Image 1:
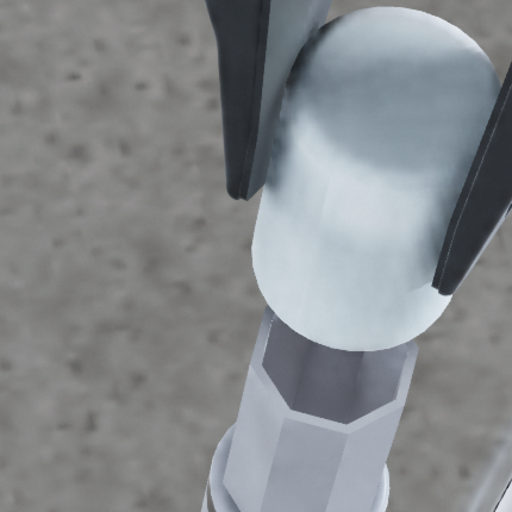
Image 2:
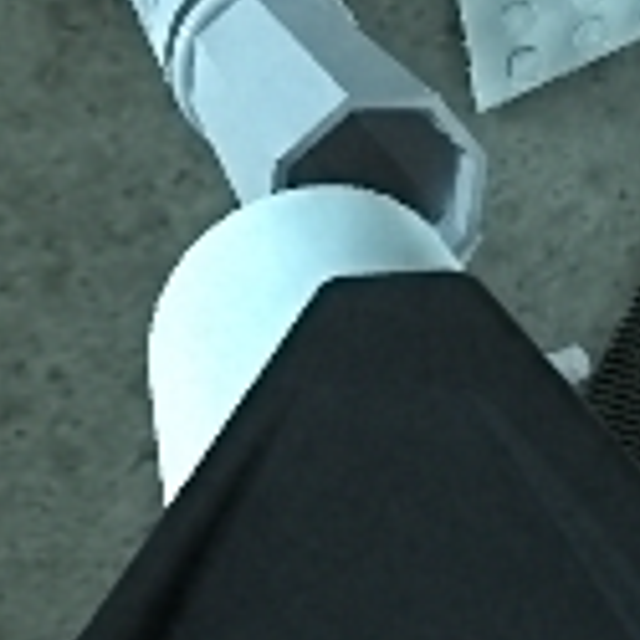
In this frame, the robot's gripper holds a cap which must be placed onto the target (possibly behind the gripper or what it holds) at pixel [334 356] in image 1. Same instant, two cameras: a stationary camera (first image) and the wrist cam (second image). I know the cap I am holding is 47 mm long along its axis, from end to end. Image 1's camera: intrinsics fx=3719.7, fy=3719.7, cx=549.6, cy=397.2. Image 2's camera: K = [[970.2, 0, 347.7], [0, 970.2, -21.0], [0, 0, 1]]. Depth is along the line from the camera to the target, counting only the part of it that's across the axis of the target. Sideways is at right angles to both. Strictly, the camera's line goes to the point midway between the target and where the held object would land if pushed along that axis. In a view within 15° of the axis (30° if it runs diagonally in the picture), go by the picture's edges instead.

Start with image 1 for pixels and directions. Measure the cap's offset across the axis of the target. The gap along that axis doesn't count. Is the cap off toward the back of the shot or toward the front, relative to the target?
Toward the back
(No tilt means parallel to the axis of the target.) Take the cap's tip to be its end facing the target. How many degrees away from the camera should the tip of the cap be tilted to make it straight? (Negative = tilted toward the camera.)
4°
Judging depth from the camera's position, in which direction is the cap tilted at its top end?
Away from the camera's position
